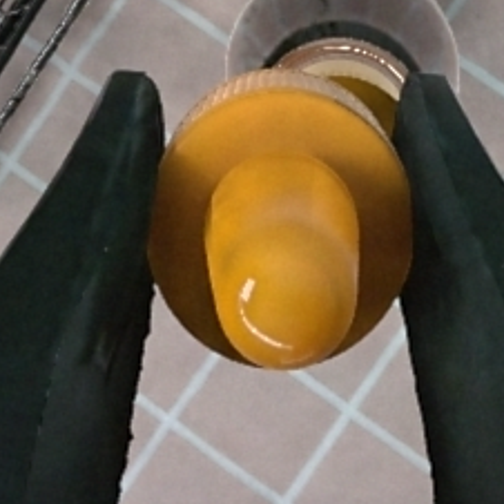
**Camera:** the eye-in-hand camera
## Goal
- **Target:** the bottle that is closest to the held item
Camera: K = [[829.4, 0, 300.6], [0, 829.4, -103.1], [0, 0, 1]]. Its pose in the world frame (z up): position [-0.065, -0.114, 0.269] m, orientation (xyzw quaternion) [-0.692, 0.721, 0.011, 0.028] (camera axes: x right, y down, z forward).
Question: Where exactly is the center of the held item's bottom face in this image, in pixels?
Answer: [278, 190]

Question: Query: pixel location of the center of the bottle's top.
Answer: [338, 157]

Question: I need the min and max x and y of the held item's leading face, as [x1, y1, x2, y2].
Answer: [158, 68, 397, 317]

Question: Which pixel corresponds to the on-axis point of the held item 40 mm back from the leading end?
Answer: [283, 289]

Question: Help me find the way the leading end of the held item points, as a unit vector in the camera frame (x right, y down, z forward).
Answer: [-0.04, 0.14, 0.99]

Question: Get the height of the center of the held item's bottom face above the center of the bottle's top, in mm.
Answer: 20.4 mm

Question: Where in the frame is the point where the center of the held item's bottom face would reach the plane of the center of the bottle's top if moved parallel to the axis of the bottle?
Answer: [289, 147]

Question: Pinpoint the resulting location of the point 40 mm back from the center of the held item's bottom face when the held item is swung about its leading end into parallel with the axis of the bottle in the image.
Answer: [239, 347]

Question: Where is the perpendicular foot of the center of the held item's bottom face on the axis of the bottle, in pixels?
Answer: [337, 202]

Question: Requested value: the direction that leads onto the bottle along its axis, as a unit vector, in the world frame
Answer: [0.00, 0.00, -1.00]

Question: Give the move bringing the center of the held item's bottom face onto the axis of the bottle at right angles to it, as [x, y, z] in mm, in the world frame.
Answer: [-1.7, -7.7, 0.0]

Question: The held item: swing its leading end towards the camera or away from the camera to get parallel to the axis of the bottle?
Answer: towards

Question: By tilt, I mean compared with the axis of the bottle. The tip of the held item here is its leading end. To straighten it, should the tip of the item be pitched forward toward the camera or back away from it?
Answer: The tip should be pitched forward toward the camera.

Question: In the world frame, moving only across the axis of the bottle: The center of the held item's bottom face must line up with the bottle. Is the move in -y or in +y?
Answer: -y

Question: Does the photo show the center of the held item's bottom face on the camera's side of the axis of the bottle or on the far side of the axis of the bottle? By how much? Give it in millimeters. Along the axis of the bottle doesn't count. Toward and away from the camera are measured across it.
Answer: camera's side, 0.3 mm

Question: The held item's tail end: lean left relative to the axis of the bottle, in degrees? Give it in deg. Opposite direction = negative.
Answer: -4.3

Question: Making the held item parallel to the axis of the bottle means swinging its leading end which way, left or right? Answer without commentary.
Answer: right
